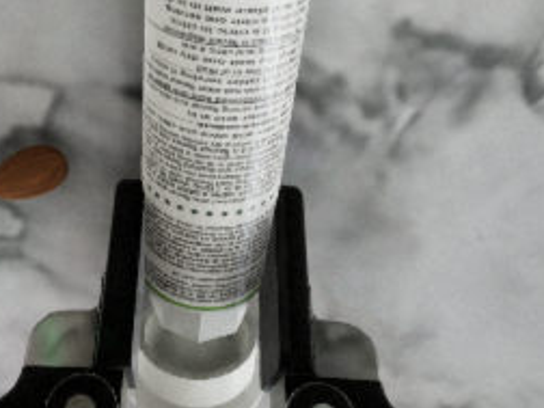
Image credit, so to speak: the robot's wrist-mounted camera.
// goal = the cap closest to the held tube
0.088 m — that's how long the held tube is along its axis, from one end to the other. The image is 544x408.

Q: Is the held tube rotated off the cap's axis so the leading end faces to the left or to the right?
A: left

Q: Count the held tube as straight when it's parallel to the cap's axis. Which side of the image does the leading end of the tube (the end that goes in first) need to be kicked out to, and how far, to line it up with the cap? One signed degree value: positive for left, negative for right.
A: -2°

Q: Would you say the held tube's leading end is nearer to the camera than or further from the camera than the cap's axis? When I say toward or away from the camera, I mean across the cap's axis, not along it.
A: further

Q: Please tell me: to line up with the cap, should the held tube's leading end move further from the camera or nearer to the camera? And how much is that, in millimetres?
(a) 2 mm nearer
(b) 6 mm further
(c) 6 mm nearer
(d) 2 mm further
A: a

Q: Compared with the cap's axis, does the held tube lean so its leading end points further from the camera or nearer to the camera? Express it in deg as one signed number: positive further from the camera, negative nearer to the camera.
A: 6

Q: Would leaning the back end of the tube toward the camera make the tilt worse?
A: Yes

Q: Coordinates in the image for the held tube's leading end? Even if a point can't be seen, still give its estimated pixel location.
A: (199, 301)

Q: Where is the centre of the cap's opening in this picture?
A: (196, 331)

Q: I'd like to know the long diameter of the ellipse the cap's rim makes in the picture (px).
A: 103 px

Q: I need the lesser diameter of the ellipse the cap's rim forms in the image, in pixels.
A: 78 px

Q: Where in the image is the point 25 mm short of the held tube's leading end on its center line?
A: (206, 221)

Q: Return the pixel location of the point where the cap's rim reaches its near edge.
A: (195, 373)

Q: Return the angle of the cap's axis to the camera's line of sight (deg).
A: 46°

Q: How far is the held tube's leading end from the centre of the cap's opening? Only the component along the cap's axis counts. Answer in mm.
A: 7 mm

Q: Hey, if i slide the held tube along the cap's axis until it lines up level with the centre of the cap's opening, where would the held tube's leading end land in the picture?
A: (198, 324)
